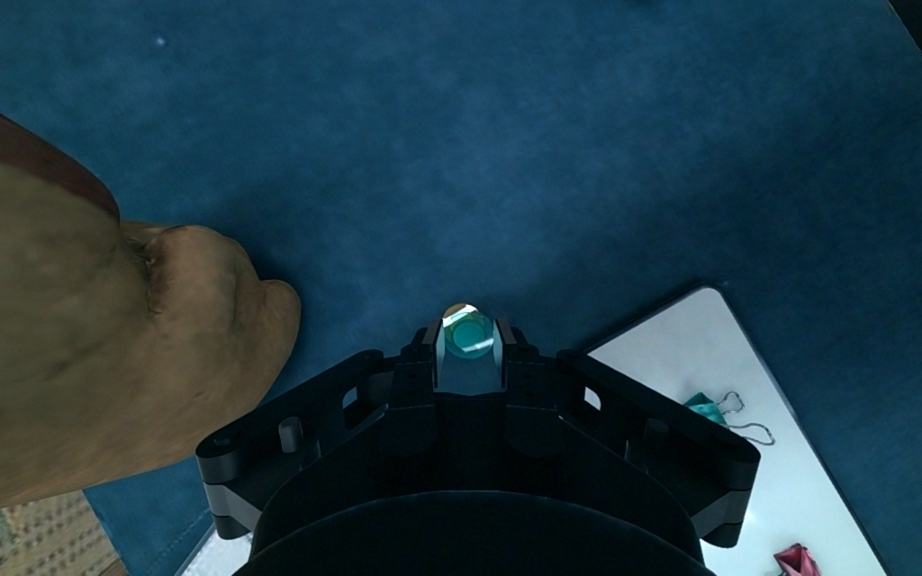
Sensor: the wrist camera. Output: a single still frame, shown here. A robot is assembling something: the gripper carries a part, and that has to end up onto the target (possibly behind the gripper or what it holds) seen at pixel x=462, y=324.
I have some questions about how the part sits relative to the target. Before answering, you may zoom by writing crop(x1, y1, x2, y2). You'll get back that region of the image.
crop(430, 260, 530, 360)
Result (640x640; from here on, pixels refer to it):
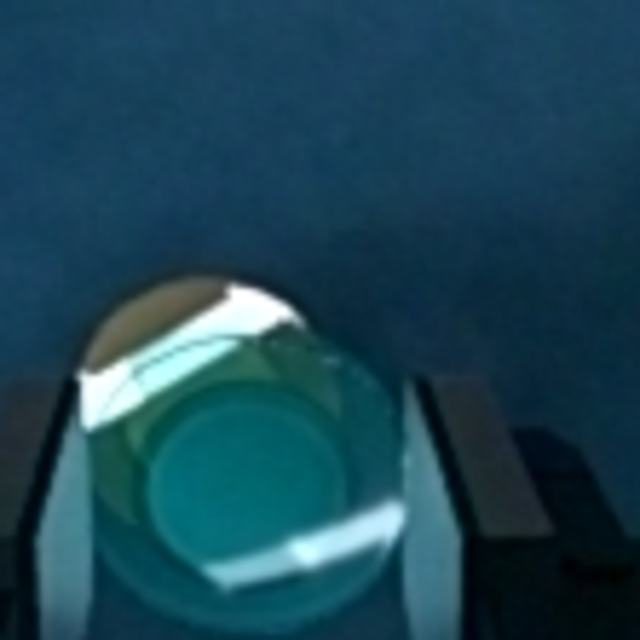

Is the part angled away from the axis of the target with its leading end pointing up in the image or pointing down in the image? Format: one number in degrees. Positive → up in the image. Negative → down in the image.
18

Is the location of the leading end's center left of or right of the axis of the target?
Right

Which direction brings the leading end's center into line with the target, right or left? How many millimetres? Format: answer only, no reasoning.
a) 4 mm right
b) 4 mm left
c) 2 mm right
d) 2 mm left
b
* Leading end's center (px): (245, 463)
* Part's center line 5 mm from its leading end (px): (246, 489)
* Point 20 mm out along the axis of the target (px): (201, 444)
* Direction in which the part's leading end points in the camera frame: [0.02, -0.32, 0.95]

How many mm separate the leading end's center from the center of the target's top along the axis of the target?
Can't tell exactly when looking along the axis: roughly 19 to 40 mm. A look from the side would settle it.
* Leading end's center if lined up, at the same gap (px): (197, 465)
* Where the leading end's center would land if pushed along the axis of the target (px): (245, 413)
